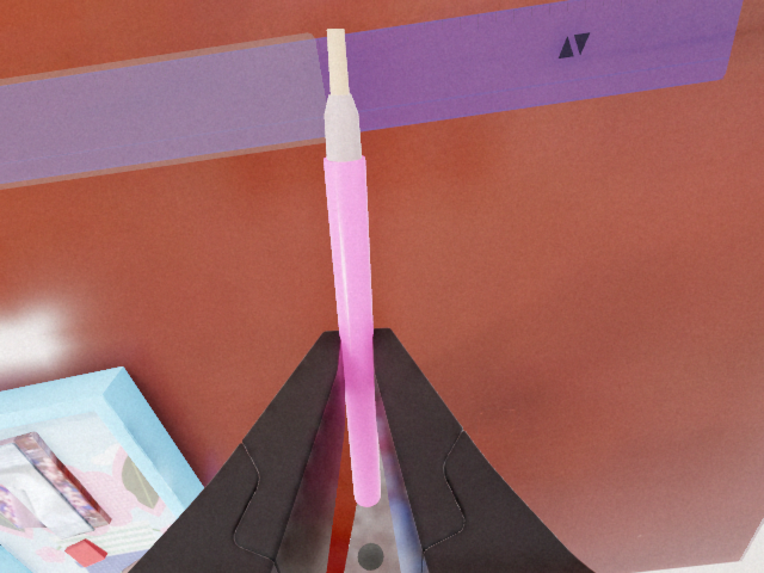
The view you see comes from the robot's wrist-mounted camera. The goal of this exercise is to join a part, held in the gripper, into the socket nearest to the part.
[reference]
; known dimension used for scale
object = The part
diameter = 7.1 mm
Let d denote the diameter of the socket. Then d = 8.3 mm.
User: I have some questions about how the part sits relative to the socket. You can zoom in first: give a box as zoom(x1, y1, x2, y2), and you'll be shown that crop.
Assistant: zoom(230, 343, 460, 573)
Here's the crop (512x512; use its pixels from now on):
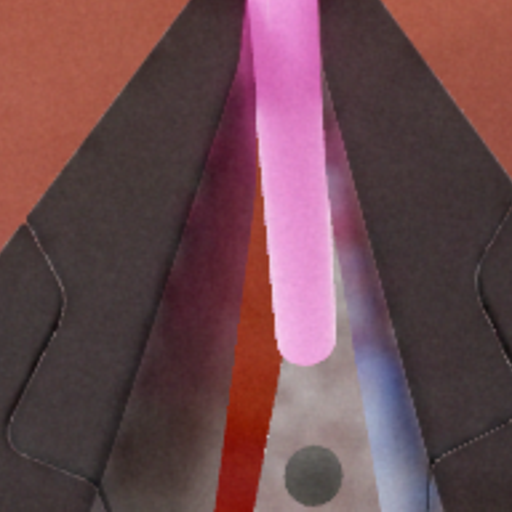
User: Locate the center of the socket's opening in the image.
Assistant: (313, 475)
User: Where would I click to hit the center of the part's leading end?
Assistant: (306, 337)
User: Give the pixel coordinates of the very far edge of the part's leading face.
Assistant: (305, 312)
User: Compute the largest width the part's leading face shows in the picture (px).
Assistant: 59
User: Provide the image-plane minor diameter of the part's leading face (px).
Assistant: 52
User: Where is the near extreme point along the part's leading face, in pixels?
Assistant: (307, 365)
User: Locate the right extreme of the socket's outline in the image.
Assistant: (343, 472)
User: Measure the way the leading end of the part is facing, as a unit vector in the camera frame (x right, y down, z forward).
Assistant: [0.03, 0.88, 0.47]
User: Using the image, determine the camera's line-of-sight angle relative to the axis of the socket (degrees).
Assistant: 29
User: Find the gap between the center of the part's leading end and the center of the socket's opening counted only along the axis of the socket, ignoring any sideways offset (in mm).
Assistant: 34.4
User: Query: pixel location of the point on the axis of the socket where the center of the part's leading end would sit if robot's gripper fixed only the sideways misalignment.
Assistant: (306, 318)
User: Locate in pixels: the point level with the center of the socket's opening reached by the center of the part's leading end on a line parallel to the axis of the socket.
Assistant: (313, 494)
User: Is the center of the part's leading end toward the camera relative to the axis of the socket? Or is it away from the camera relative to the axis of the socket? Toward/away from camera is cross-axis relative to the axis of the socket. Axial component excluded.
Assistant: toward
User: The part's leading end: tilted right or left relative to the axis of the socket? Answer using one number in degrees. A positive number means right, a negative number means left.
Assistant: 1
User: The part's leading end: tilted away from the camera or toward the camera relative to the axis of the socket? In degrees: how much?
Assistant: 1° toward
